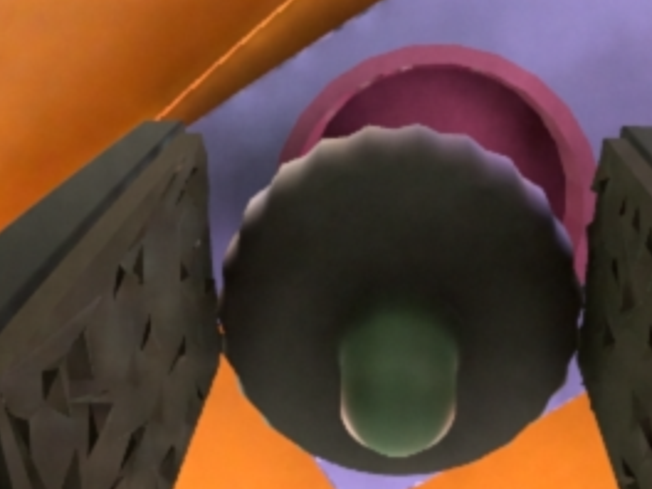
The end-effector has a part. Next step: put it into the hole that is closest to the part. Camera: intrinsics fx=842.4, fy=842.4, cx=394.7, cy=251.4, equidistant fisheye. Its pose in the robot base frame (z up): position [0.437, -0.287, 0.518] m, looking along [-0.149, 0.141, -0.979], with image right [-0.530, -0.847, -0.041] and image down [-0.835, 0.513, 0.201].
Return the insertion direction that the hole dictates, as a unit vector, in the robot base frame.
[0.00, 0.00, -1.00]

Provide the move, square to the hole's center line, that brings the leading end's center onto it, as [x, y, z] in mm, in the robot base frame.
[1.8, -5.8, 0.0]

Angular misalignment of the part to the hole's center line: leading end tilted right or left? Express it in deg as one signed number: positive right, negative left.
-1

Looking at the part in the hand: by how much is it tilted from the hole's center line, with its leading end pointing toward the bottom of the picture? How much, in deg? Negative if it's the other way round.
-11

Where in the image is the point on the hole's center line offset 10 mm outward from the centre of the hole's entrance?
(438,225)

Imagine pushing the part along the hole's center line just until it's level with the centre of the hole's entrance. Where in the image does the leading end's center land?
(406,247)

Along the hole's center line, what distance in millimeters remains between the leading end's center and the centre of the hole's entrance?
Unclear when looking along the axis: probably 21 to 33 mm. A look from the side would settle it.

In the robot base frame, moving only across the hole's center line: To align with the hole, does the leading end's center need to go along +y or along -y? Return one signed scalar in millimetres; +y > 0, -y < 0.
-6

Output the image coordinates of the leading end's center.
(400,290)

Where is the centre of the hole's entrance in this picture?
(437,212)

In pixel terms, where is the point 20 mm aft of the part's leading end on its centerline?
(398,395)

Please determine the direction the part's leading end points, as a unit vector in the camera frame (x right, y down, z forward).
[0.02, -0.39, 0.92]

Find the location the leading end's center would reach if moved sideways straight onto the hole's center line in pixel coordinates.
(439,246)

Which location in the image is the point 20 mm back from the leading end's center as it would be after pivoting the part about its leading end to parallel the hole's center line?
(392,351)

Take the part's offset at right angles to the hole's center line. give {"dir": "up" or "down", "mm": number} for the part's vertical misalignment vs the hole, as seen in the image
{"dir": "down", "mm": 5}

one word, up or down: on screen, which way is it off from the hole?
down
